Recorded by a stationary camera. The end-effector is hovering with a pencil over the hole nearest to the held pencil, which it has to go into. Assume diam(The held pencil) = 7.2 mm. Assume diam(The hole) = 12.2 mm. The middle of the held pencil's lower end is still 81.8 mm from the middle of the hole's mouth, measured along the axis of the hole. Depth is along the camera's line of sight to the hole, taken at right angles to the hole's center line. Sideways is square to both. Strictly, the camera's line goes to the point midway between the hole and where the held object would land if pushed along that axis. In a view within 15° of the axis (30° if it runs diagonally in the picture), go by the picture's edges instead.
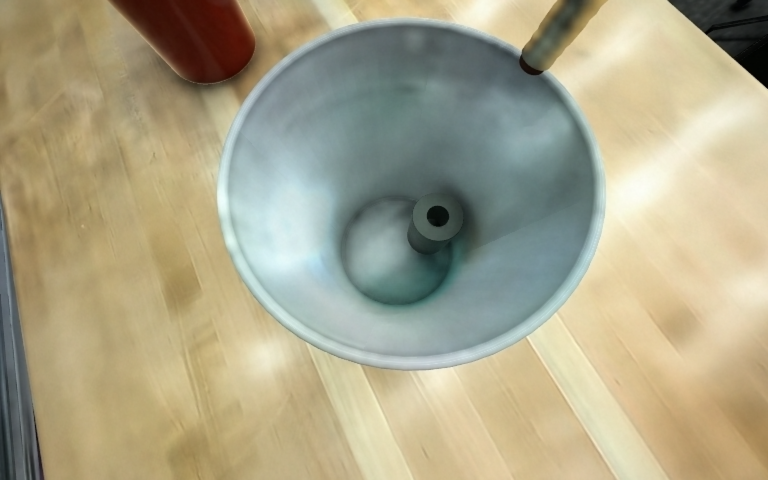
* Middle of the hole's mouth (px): (437, 216)
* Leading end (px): (529, 67)
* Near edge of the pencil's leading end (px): (525, 74)
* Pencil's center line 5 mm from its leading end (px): (547, 43)
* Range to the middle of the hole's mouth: 13.6 cm
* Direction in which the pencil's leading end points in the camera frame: [-0.18, 0.29, 0.94]
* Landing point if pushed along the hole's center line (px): (447, 204)
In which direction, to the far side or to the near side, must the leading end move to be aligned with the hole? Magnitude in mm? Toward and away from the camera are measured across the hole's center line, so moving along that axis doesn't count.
9 mm to the near side
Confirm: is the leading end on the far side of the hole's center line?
Yes
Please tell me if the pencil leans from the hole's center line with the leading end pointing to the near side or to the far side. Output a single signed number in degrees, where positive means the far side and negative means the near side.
-9.7
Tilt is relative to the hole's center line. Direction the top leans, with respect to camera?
Away from the camera.
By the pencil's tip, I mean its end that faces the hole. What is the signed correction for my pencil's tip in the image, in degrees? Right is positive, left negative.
8.5°
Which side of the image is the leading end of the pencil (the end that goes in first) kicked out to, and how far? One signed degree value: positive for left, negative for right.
8.5°
